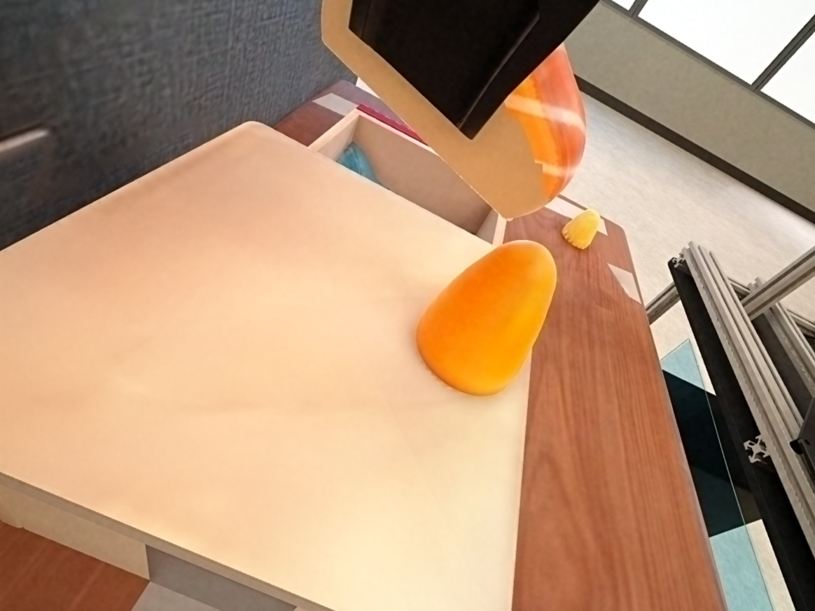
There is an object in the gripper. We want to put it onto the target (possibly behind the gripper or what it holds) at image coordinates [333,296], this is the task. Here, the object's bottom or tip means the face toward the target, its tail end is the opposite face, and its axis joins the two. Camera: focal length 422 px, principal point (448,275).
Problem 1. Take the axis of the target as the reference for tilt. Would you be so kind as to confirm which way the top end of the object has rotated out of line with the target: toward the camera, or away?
Toward
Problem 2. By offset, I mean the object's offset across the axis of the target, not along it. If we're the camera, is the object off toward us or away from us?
toward us
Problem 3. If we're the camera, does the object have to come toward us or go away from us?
away from us
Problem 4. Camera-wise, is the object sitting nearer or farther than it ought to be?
nearer
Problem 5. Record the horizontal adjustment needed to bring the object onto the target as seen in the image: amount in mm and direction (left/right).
7.7 mm left
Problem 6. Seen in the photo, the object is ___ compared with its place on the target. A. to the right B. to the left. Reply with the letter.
A
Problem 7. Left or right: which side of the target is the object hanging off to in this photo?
right
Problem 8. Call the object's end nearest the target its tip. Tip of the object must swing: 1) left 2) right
2
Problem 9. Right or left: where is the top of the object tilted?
right
